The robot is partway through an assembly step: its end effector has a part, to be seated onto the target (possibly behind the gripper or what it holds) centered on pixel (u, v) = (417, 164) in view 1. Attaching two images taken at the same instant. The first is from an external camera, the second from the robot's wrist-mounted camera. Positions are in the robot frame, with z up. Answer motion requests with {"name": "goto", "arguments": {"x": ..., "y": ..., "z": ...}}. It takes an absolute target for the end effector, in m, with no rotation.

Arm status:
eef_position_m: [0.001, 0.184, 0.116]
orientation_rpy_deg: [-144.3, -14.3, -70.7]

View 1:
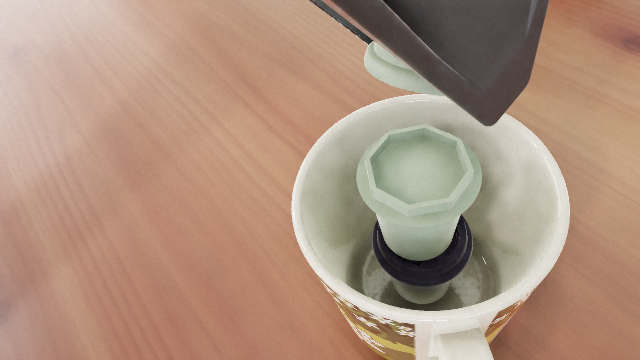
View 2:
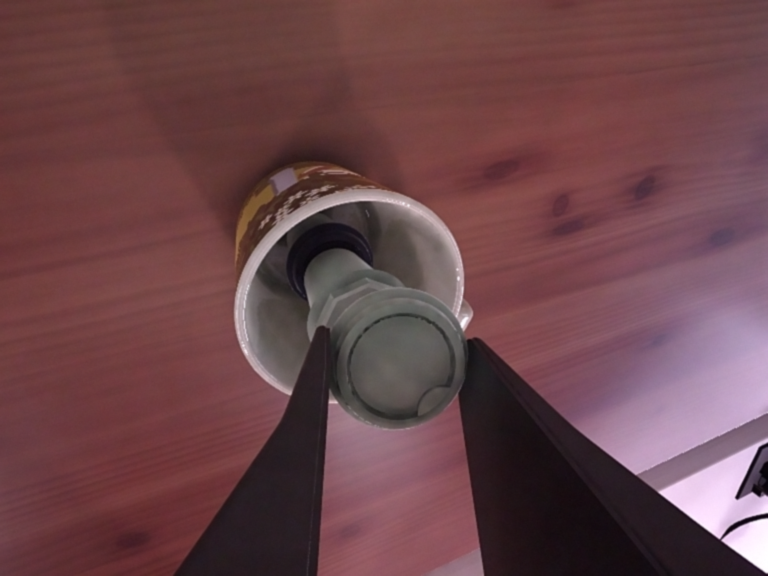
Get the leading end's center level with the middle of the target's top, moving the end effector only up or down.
{"name": "goto", "arguments": {"x": 0.001, "y": 0.184, "z": 0.086}}
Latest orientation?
[-144.3, -14.3, -70.7]
